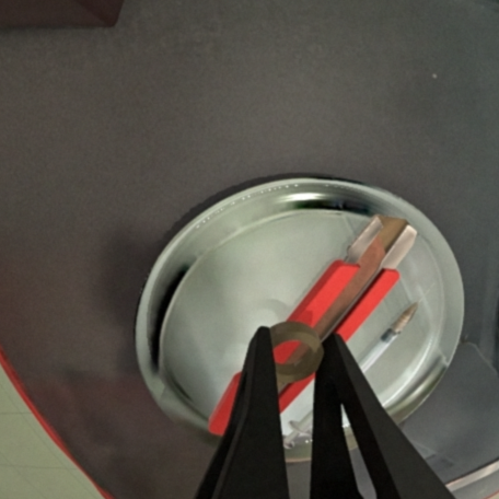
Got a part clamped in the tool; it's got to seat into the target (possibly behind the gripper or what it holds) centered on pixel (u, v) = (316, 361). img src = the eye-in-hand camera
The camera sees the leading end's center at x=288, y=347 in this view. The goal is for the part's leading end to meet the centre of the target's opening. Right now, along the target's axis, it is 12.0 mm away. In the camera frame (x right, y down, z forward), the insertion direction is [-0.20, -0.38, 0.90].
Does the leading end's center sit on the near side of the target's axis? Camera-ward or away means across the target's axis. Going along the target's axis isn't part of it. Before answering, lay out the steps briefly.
Leading end at x=288, y=347, target at x=316, y=361
Gap along the axis ≈ 12.0 mm
Pushed straight in, it lands at x=282, y=329
Its miss has a component of 40.9 px to the near side
Scale that way ≈ 1.82 px/mm
Offset = 40.9 / 1.82 = 22.5 mm
Answer: Yes
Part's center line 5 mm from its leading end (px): x=290, y=355
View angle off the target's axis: 42°
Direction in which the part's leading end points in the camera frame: [-0.18, -0.38, 0.91]
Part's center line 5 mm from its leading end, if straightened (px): x=290, y=355
